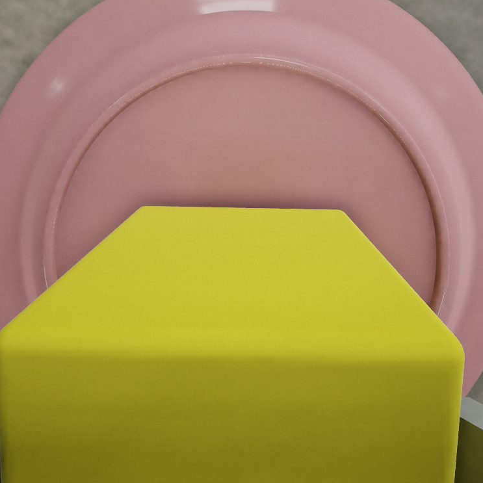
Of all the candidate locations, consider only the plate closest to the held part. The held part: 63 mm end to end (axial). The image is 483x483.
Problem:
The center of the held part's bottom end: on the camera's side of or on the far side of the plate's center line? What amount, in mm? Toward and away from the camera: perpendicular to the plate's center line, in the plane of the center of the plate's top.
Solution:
Far side, 13.0 mm
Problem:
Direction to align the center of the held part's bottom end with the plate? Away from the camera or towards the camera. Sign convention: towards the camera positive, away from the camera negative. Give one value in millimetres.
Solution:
+13.0
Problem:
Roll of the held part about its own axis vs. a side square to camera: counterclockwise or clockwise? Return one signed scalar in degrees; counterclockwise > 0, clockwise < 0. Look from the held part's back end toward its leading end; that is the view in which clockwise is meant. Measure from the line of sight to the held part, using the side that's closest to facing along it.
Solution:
+2
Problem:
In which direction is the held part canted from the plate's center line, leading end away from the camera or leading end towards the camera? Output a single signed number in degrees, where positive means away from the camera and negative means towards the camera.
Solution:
-4
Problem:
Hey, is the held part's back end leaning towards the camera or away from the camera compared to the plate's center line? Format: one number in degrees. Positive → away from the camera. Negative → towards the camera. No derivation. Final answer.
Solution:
+4
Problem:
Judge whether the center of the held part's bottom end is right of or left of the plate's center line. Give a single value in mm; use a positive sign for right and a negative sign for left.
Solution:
-1.2
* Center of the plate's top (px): (246, 257)
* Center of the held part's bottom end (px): (240, 306)
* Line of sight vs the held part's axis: 29 degrees
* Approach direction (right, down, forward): [0.00, -0.03, 1.00]
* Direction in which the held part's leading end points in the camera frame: [0.01, -0.11, 0.99]
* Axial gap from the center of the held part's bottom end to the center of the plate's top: 4.9 mm
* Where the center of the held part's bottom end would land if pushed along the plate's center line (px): (240, 298)
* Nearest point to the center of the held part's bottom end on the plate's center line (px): (246, 262)
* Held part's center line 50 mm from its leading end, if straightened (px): (232, 443)
